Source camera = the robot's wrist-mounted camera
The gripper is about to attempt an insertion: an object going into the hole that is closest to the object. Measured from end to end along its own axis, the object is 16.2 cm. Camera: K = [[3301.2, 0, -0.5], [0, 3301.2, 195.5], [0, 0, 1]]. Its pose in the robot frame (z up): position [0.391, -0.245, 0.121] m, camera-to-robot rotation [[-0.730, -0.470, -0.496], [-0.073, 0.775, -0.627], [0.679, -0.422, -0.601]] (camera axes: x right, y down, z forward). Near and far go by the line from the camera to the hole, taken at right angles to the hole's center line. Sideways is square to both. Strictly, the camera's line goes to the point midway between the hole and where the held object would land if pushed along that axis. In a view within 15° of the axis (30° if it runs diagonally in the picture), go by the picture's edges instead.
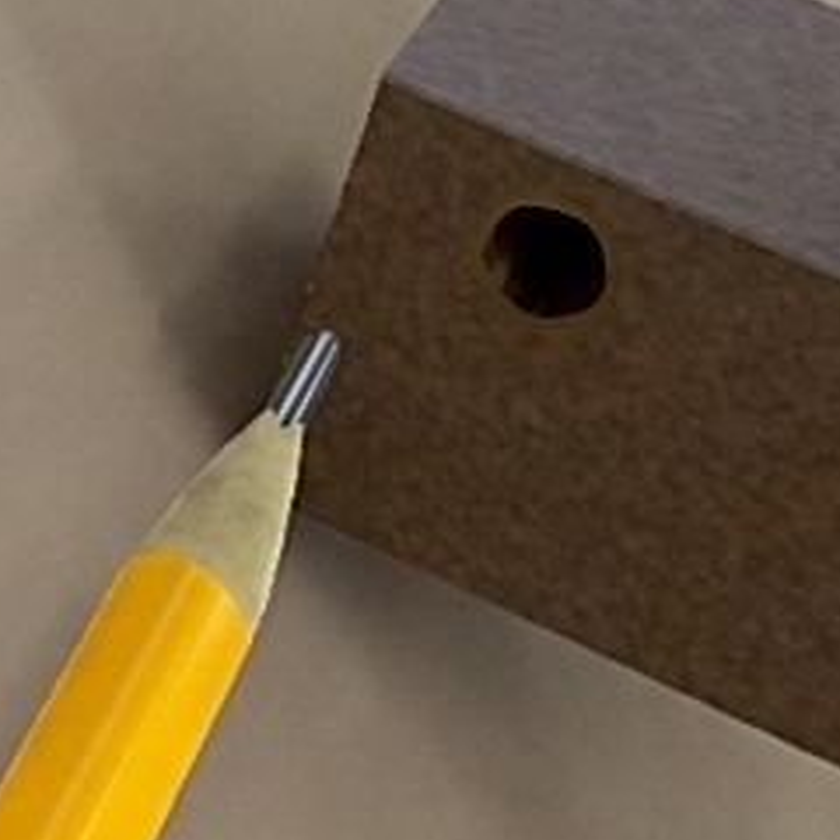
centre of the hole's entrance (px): (545, 262)
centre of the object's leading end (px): (328, 336)
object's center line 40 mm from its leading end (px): (79, 807)
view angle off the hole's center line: 33°
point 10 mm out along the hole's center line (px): (493, 348)
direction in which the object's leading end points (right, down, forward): [0.36, -0.49, 0.80]
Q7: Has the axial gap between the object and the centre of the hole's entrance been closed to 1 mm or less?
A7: no
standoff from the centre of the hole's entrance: 16.2 mm
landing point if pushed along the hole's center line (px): (423, 199)
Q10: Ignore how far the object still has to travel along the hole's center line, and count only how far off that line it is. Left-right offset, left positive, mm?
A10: 7.8 mm
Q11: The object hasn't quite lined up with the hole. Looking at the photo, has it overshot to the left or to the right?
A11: It has overshot to the left.
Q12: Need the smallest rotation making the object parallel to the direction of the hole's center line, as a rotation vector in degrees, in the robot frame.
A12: [-2, 1, -4]
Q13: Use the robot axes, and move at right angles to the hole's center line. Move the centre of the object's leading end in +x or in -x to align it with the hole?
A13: -x
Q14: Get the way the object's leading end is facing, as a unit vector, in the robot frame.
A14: [-0.43, -0.90, -0.03]
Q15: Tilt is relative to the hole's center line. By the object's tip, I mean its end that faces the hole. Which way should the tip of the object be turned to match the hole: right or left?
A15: Right
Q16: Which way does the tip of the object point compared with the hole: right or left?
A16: Left
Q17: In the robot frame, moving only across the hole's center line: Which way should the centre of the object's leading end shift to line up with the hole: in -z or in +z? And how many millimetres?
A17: +z, 4.0 mm
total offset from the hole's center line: 7.9 mm
